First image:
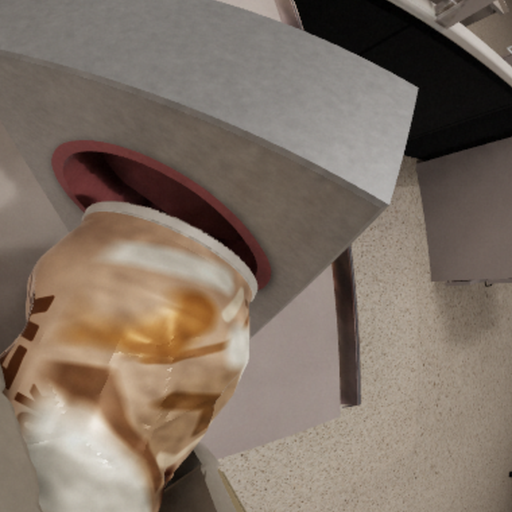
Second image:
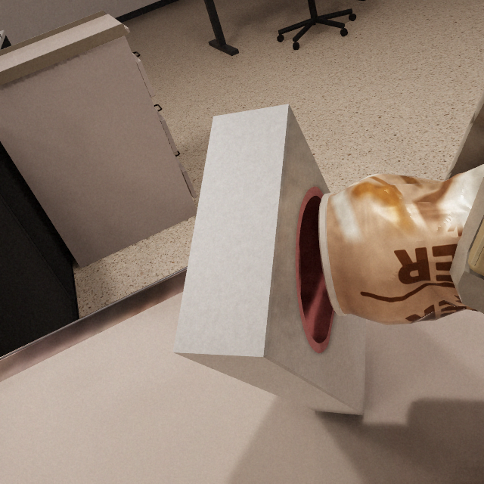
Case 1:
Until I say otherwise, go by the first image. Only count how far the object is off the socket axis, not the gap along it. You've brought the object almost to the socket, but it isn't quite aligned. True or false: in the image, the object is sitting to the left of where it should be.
False
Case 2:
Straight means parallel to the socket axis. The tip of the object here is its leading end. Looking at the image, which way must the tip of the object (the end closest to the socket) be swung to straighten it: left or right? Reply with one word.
right
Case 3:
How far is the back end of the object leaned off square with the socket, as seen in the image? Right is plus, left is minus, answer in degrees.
4.7°
